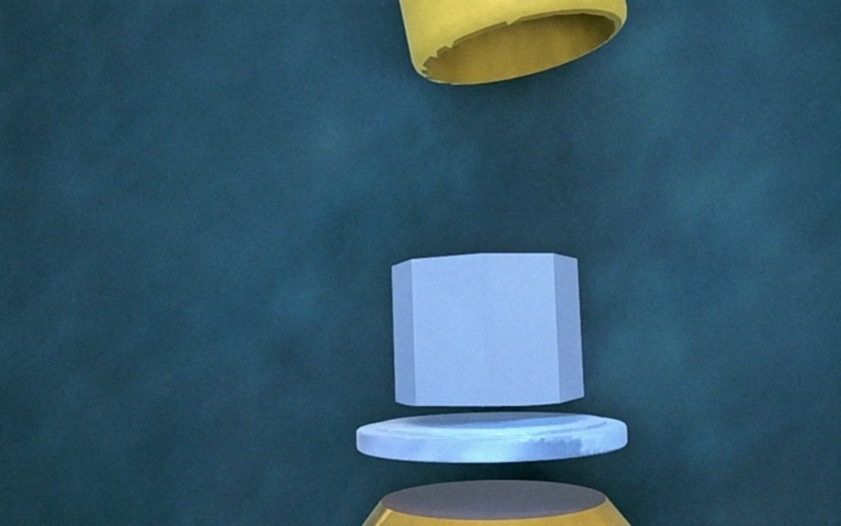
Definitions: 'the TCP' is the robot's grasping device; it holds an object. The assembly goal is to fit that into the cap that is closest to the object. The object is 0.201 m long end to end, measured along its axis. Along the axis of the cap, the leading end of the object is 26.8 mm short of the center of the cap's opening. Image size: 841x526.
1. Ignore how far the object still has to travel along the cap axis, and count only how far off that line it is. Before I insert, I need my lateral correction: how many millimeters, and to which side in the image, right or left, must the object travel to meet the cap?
11 mm, right

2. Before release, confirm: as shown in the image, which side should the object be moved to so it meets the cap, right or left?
Right

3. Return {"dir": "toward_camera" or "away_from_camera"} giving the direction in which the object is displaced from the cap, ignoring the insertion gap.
{"dir": "toward_camera"}

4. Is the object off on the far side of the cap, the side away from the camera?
No

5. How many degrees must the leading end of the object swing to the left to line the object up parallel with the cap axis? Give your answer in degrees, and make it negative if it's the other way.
10

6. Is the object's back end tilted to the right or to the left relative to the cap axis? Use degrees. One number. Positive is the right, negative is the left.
-10

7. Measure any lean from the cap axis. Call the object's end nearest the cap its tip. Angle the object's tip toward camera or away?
toward

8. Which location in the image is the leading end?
(483, 262)

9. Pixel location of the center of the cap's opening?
(521, 51)

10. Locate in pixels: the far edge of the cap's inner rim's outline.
(522, 75)

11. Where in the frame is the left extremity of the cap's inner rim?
(428, 73)

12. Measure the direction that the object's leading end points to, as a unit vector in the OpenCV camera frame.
[-0.03, -1.00, 0.09]

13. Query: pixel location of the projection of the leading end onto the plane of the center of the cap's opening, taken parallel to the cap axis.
(441, 63)
